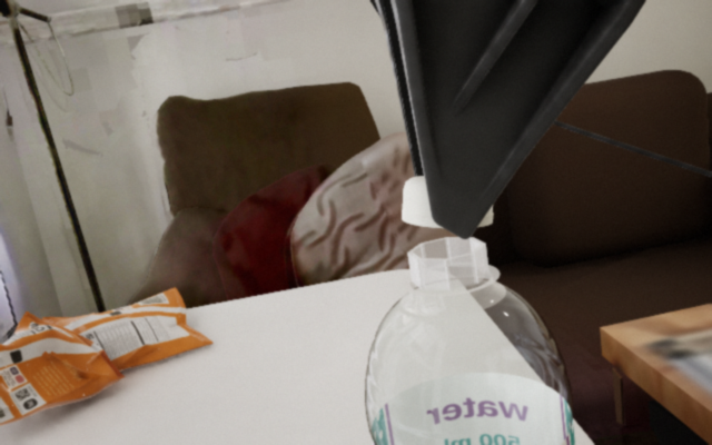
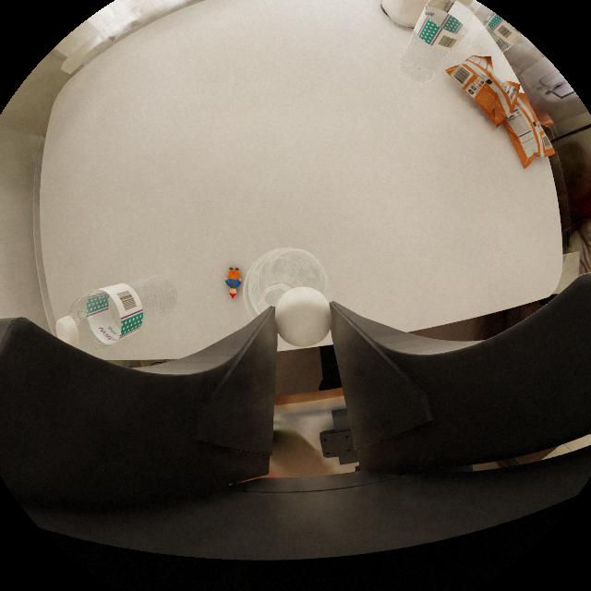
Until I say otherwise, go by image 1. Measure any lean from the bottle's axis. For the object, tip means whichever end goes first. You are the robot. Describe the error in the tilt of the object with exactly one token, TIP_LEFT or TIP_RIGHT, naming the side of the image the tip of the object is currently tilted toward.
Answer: TIP_LEFT
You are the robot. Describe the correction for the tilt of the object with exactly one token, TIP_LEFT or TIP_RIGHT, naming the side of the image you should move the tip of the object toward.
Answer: TIP_RIGHT
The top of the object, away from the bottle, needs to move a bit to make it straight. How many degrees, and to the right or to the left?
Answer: 9° to the left
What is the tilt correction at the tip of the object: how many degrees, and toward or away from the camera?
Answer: 4° away from the camera
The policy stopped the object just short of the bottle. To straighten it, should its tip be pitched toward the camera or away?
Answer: Its tip should be pitched away from the camera.
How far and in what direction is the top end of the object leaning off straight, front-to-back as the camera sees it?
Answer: 4° away from the camera
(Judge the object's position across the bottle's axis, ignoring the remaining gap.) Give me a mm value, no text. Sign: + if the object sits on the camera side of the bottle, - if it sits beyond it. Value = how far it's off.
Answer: -13
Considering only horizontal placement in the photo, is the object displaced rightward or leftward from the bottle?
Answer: It's displaced rightward.
